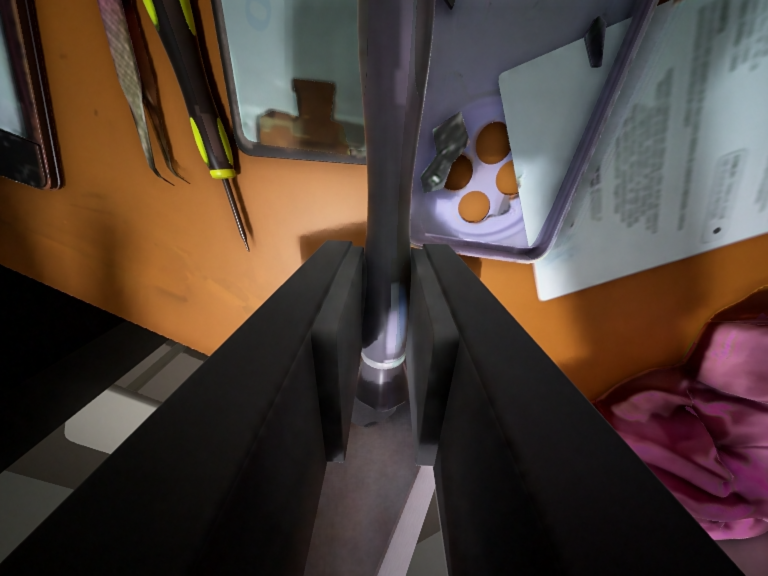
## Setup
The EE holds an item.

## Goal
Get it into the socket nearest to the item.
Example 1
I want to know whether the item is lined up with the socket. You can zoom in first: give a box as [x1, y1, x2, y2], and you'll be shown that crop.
[160, 150, 470, 460]
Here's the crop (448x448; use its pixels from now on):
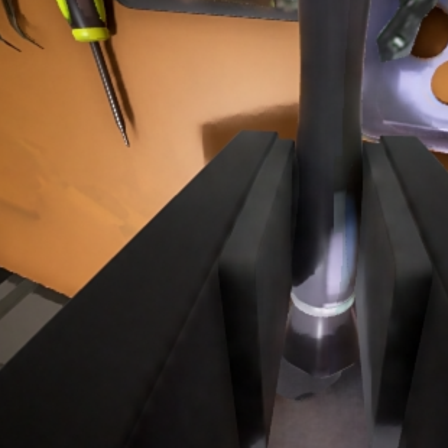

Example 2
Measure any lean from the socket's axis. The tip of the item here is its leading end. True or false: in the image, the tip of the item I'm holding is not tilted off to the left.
False

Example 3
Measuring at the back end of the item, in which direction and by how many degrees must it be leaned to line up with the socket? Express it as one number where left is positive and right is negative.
+5°

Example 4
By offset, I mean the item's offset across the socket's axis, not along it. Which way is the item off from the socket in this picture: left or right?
right

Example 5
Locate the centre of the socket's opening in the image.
(300, 358)

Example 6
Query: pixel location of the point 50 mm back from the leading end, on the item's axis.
(329, 121)

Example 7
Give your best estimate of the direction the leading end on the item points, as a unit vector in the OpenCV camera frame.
[-0.03, 0.90, 0.44]

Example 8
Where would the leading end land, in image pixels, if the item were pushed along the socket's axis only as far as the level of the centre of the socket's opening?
(321, 356)

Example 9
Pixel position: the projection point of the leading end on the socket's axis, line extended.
(299, 348)

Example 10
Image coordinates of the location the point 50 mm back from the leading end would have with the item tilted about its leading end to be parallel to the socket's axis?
(303, 121)

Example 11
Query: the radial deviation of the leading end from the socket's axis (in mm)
5 mm
